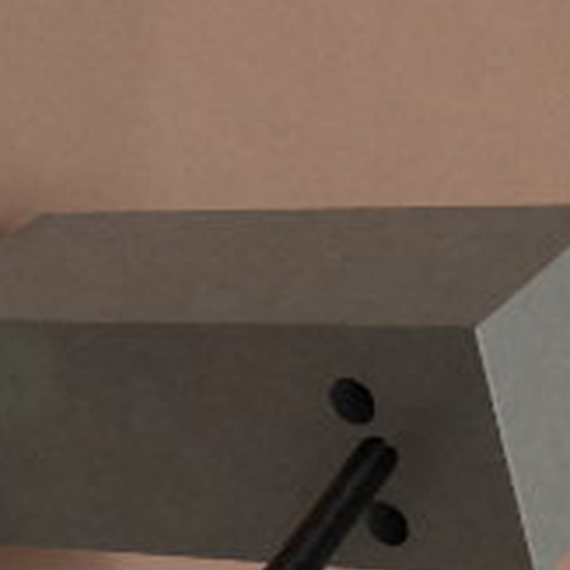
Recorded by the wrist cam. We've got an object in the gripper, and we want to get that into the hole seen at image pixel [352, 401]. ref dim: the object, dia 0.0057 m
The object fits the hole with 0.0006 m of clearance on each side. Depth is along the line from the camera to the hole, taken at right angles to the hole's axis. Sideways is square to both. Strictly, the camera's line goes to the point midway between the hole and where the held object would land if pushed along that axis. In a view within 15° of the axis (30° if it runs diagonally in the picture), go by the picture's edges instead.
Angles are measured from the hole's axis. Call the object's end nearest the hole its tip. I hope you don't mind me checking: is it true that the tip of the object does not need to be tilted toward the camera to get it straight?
No
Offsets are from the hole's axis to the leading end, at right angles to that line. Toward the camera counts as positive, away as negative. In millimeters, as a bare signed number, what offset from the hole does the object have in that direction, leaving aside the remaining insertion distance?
1.4
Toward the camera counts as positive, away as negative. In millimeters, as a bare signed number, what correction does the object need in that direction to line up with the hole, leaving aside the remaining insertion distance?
-1.4
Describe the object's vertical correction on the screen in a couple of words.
Move it up
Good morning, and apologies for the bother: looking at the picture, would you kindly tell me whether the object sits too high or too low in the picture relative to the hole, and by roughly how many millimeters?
Too low, by 7.5 mm
